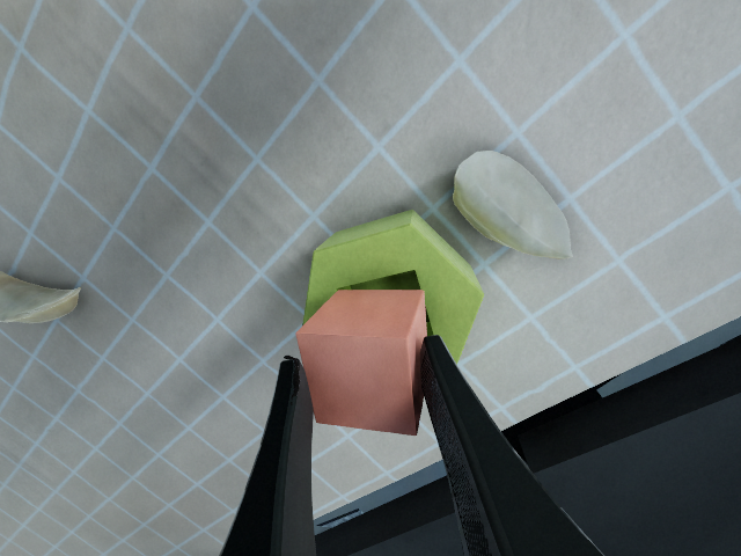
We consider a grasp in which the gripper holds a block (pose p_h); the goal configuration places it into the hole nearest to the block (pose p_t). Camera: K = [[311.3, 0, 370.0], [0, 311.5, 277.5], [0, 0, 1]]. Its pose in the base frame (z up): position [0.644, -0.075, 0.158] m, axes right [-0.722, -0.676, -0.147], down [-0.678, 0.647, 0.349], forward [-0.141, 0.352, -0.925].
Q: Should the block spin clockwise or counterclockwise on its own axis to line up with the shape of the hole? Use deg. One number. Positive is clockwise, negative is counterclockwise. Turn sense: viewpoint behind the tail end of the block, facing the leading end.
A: -10.8
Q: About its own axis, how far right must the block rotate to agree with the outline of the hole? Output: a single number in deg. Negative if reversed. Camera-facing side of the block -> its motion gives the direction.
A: -10.8
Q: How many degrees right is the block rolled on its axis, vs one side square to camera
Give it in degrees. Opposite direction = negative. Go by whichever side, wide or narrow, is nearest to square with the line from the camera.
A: -29.0
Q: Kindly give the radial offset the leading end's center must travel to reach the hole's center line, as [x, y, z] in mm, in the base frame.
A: [0.4, 0.0, 0.0]
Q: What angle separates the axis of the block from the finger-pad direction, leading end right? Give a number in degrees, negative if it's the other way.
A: 22.4
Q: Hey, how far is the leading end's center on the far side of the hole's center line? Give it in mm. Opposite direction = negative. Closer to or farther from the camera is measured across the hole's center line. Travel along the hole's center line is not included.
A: 0.2
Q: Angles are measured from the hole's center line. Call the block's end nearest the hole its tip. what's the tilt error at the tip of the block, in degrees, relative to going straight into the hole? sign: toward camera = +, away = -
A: +1.9°
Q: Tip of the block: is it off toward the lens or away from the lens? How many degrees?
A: Toward the lens, 1.9°
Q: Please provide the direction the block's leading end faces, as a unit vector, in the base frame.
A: [-0.10, -0.10, -0.99]
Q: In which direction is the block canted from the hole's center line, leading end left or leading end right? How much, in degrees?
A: 7.8° right
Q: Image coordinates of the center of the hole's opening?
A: x=385, y=316
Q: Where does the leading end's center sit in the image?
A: x=383, y=329
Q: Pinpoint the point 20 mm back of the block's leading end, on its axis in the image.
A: x=369, y=357
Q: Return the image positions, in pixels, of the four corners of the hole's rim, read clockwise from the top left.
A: x=334, y=289, x=415, y=268, x=436, y=343, x=360, y=358
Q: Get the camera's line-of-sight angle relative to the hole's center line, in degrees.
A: 28.2
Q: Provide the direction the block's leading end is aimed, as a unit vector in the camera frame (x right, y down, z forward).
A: [0.28, -0.35, 0.89]
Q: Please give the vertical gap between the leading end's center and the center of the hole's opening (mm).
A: 10.5
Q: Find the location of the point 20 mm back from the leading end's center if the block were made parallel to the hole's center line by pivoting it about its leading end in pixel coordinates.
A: x=377, y=358
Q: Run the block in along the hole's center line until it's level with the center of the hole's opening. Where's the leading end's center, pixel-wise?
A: x=386, y=317
